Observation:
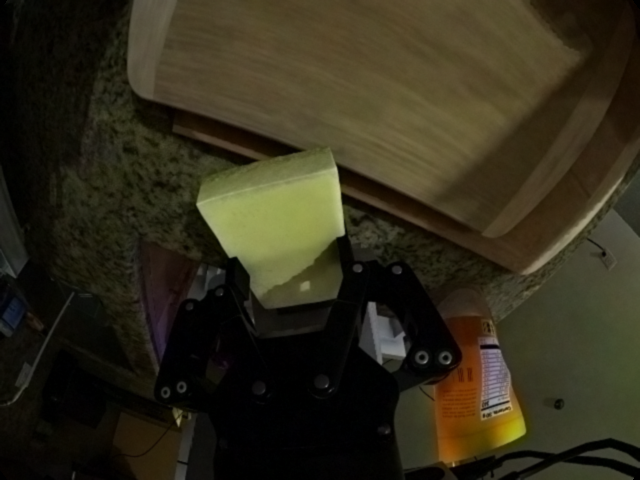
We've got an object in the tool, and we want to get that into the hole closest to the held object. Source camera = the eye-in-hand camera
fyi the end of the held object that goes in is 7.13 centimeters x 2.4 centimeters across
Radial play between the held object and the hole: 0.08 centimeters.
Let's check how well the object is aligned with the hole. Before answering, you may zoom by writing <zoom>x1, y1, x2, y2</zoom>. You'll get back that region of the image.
<zoom>70, 100, 430, 460</zoom>
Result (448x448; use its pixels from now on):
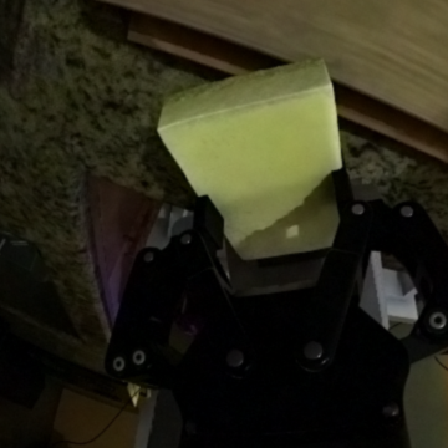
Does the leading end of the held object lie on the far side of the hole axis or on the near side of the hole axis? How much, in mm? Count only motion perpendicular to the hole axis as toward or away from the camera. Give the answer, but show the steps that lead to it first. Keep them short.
Leading end at (295, 238), hole at (293, 244)
Gap along the axis ≈ 11.0 mm
Pushed straight in, it lands at (301, 239)
Its miss has a component of 6.6 px to the near side
Scale that way ≈ 1.42 px/mm
Offset = 6.6 / 1.42 = 4.6 mm
=> near side, 4.6 mm
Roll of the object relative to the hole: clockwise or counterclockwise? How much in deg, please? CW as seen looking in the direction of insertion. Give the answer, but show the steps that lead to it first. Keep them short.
Across its leading end, its midline runs from (243, 247) to (349, 227)
Matched to the hole, that would run from (243, 245) to (350, 230)
So it's rolled about 3° counterclockwise
=> counterclockwise, 3°
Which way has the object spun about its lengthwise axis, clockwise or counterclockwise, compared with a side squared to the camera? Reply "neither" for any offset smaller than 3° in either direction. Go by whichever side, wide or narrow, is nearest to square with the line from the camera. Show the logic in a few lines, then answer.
Across its leading end, its midline runs from (243, 247) to (349, 227)
Square to the camera, that would run from (245, 258) to (346, 217)
So it's rolled about 13° clockwise
=> clockwise
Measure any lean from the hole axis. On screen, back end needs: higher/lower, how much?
Lower, 25°
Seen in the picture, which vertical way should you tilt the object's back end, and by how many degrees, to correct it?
Down, 25°
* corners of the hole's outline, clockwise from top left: (243, 235), (342, 214), (349, 252), (248, 270)
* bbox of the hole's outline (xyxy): [243, 214, 349, 270]
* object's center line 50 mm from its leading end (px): (276, 191)
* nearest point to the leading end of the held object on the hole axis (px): (287, 243)
